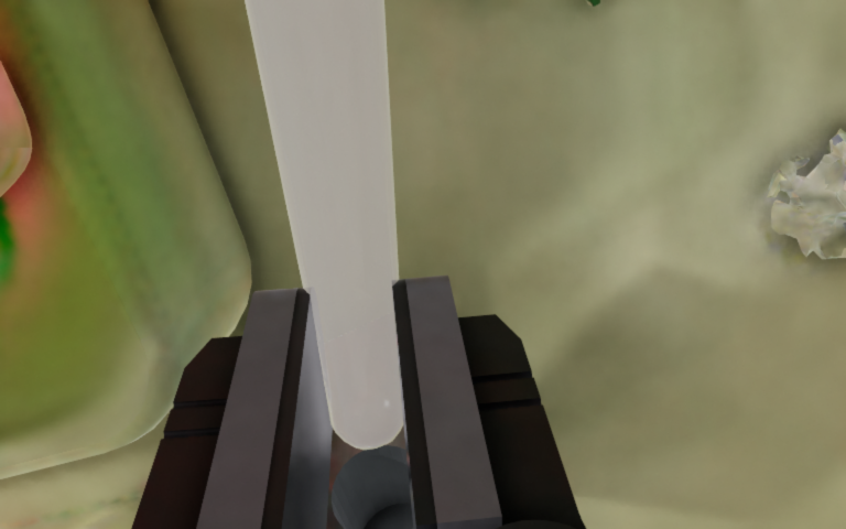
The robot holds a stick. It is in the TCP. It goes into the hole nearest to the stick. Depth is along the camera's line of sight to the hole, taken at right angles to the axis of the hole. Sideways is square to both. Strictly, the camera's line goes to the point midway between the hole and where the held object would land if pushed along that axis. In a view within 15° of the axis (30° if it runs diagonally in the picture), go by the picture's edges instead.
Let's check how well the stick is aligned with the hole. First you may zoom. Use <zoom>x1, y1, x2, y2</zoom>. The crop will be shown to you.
<zoom>100, 39, 590, 529</zoom>
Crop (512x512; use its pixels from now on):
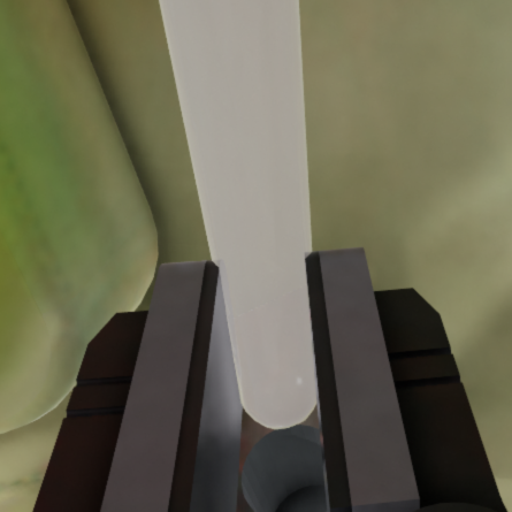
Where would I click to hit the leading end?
(284, 418)
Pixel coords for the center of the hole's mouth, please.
(293, 472)
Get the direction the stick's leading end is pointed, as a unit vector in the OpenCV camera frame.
[0.07, 0.89, 0.45]
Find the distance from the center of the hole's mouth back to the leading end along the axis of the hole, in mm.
7 mm
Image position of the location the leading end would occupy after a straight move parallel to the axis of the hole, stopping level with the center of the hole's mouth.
(292, 442)
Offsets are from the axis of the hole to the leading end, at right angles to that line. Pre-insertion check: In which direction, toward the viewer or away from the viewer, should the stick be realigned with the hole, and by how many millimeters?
Toward the viewer, 4 mm
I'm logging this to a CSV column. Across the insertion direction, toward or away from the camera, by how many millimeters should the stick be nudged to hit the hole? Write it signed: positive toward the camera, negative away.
4
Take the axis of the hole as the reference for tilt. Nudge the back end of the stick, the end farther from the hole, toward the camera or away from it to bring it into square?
Toward the camera
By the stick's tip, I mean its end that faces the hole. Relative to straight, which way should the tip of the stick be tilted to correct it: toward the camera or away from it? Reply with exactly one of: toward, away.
away
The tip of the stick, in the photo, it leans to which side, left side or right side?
left
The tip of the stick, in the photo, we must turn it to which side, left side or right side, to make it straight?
right
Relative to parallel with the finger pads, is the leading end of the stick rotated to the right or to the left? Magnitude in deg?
Right, 1°
